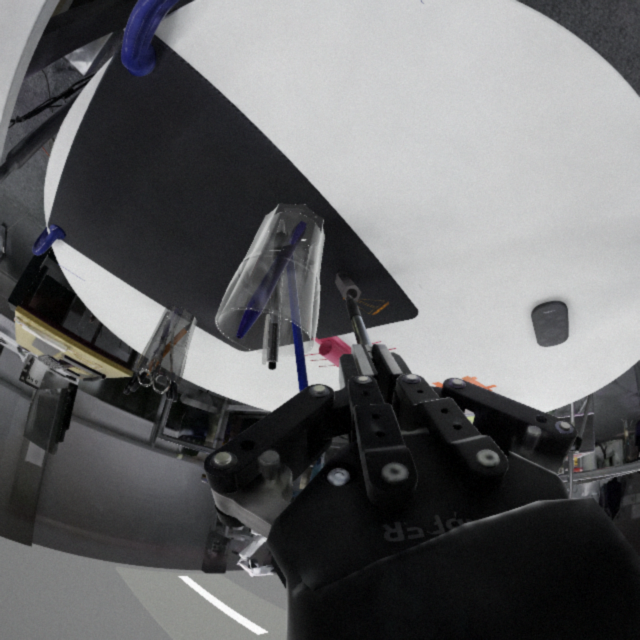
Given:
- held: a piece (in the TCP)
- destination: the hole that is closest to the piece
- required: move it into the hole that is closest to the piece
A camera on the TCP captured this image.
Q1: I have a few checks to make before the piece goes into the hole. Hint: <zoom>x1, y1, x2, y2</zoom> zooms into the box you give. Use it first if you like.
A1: <zoom>300, 250, 400, 350</zoom>
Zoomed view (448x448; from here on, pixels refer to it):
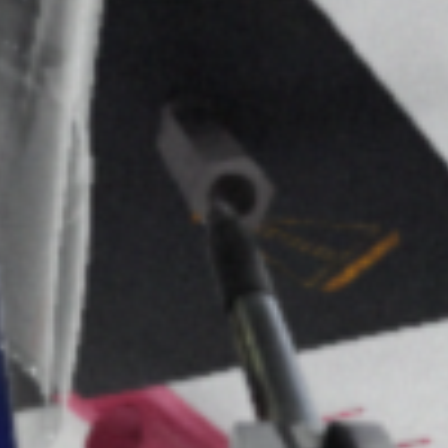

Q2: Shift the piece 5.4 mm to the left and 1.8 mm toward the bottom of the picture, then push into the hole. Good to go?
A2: No. That move goes the wrong way. Swing the piece's back end 3.9° to the right, pivoting on its leading end. Shift the piece 5.4 mm to the right and 1.8 mm toward the bottom of the picture. Then guide it straight in.

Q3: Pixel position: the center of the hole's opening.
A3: [232, 196]

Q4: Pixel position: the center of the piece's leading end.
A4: [215, 203]

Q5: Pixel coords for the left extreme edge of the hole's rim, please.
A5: [207, 197]

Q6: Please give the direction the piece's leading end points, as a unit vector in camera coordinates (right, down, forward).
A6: [0.00, -0.33, 0.95]

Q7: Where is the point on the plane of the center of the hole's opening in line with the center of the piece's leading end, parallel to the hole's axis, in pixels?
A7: [206, 188]
